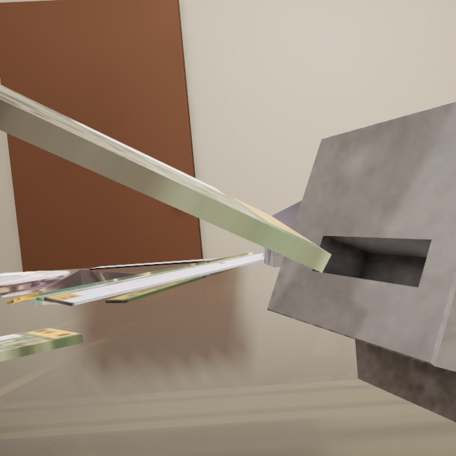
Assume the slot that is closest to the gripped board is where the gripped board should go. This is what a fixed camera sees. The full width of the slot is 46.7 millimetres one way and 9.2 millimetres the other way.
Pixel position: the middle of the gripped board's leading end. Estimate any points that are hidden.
(290, 238)

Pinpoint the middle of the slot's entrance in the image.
(363, 257)

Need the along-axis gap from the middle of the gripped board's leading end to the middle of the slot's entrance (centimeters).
1.41

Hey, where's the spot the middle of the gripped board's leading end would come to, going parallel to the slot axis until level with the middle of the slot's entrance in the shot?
(346, 258)

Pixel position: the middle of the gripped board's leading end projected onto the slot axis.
(305, 236)

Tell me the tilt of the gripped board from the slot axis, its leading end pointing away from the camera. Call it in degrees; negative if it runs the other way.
2

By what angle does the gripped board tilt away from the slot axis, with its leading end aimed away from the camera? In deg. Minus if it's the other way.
2

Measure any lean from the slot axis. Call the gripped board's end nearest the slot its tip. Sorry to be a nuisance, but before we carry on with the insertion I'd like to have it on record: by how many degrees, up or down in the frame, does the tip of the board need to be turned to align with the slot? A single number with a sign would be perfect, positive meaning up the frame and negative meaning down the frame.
+5°

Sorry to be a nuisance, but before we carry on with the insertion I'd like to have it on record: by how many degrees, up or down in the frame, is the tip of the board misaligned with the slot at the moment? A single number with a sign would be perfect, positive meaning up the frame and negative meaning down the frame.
-5°

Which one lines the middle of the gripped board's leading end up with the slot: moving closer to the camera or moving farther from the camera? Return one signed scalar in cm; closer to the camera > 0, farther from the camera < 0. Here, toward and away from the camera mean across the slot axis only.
0.75

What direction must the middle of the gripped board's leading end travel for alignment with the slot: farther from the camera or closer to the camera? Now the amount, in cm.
0.75 cm closer

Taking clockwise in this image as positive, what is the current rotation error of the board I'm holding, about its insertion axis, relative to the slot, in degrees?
+12°

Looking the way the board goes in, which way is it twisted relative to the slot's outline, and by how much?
Clockwise, 12°
